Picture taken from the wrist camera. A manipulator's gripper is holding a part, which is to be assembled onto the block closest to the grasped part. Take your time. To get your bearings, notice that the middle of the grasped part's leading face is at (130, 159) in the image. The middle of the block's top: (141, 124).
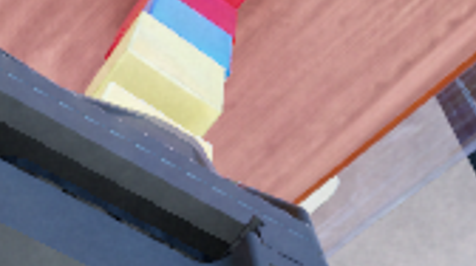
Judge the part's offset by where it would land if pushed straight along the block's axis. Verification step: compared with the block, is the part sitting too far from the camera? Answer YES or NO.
YES

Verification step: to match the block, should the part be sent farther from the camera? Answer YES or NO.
NO

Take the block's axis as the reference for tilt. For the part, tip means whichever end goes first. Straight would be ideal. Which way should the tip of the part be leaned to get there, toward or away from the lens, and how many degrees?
Toward the lens, 6°

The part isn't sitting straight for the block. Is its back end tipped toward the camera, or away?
Toward
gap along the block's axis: 11 mm
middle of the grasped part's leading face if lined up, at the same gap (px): (135, 143)
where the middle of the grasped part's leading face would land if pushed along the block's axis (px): (136, 140)
